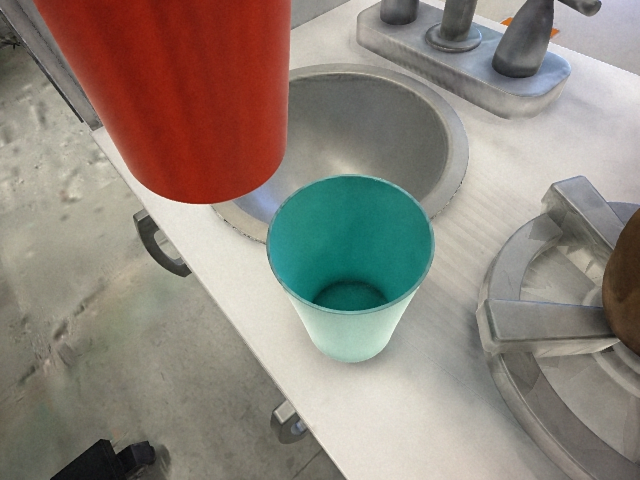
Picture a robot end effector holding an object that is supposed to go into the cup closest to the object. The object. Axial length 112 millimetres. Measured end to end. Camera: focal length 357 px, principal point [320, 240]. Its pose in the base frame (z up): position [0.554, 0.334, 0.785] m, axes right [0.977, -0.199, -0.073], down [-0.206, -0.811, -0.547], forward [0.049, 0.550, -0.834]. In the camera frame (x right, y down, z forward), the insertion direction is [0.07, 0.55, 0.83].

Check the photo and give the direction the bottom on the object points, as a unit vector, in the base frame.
[-0.15, 0.11, -0.98]

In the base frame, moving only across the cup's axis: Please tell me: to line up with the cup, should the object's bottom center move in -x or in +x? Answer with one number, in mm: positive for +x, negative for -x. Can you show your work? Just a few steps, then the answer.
Move right ≈ 29.2 mm, along [1.00, 0.02, 0.00]
Move away from the camera ≈ -9.2 mm, along [-0.02, 1.00, 0.00]
x: 29.2 × 1.0 + -9.2 × -0.02 = 29.4 mm
Answer: 29.4

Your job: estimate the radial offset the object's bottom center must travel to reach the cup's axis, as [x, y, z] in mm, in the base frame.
[29.4, -8.7, 0.0]

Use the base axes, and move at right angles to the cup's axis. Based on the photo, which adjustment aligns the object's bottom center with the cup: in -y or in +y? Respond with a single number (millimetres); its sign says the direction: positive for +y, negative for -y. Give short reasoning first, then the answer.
Move right ≈ 29.2 mm, along [1.00, 0.02, 0.00]
Move away from the camera ≈ -9.2 mm, along [-0.02, 1.00, 0.00]
y: 29.2 × 0.02 + -9.2 × 1.0 = -8.6 mm
Answer: -8.6

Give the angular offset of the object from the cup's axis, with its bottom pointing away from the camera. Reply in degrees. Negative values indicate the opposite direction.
7

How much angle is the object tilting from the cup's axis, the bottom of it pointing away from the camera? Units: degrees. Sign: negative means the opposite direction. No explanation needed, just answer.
7

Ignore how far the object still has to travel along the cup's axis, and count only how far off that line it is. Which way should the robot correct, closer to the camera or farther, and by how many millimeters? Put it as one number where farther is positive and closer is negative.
-9.2 mm

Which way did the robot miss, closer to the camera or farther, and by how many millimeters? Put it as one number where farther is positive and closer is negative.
+9.2 mm

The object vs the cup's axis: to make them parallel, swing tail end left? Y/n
yes

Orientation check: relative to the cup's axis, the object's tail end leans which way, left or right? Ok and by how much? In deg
right, 9 degrees

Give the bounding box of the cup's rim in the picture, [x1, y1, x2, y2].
[269, 176, 431, 310]

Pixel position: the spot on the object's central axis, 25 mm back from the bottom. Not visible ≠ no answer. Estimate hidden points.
[182, 31]

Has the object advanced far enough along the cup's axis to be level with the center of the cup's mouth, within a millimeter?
no

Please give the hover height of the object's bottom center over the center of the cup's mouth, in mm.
34.5 mm

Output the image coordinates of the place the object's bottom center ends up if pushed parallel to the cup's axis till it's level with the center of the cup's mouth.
[246, 231]

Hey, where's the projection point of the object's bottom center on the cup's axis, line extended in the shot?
[348, 144]

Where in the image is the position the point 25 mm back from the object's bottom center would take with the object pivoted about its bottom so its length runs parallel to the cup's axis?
[157, 24]
